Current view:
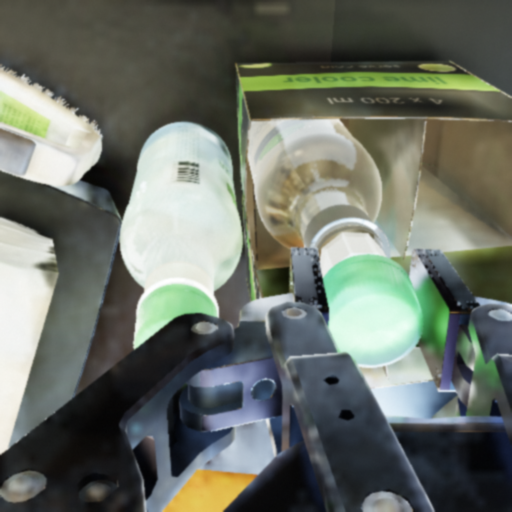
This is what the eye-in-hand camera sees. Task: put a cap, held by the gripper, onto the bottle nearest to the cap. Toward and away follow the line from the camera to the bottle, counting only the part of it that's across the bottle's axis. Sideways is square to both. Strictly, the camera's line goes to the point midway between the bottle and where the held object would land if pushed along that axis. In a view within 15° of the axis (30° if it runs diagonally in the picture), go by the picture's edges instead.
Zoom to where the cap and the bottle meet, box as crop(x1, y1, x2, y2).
crop(300, 190, 480, 370)
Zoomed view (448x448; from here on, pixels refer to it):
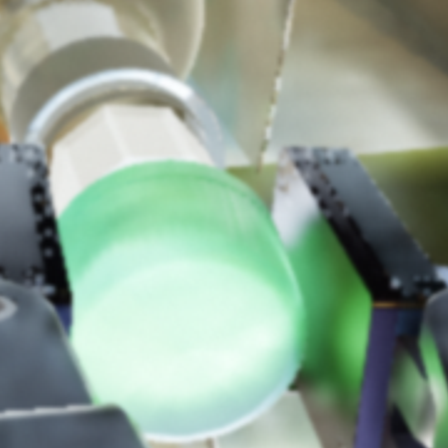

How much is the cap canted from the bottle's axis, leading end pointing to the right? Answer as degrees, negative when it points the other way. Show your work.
Leading end at (160, 259)
10 mm back along its center line: (173, 312)
If it were straight, that would be at (183, 309)
The difference has a component of 9.9 px to the left
At about 9.65 px/mm, that's 9.9 / 9.65 = 1.0 mm
Its tail end leans asin(1.0 / 10) = 6° that way, so its leading end points to the right
=> 6

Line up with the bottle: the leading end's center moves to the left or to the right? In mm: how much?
0.3 mm right

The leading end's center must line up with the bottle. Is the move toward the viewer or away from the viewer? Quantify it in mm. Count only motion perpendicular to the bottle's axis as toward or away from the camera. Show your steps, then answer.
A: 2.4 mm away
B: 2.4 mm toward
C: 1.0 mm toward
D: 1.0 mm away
Leading end at (160, 259), bottle at (149, 230)
Gap along the axis ≈ 9.9 mm
Pushed straight on, it lands at (140, 215)
Its miss has a component of 17.6 px toward the viewer
Scale that way ≈ 7.24 px/mm
Offset = 17.6 / 7.24 = 2.4 mm
=> A

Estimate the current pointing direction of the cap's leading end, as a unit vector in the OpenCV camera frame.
[0.02, -0.49, 0.87]

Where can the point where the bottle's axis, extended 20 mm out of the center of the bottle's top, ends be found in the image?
(194, 326)

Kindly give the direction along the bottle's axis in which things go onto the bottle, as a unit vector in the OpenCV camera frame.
[-0.08, -0.46, 0.88]
